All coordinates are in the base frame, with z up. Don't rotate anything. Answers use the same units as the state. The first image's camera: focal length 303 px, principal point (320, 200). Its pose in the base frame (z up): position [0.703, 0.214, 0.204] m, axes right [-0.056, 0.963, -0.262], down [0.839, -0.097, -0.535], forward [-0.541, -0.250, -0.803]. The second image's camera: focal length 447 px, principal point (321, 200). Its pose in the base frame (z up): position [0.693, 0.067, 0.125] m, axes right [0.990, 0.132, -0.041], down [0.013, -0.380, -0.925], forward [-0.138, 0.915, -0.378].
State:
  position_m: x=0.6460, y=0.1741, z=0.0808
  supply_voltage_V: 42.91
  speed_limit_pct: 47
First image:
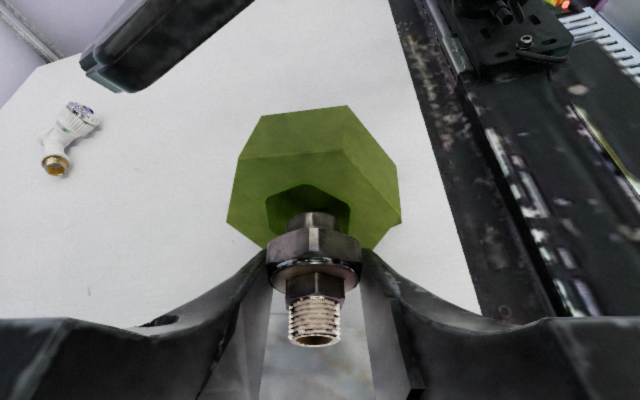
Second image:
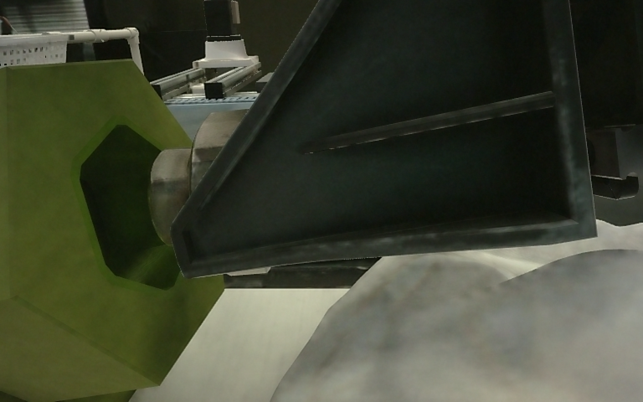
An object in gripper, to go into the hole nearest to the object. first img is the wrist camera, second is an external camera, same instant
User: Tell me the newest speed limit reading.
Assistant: 47%
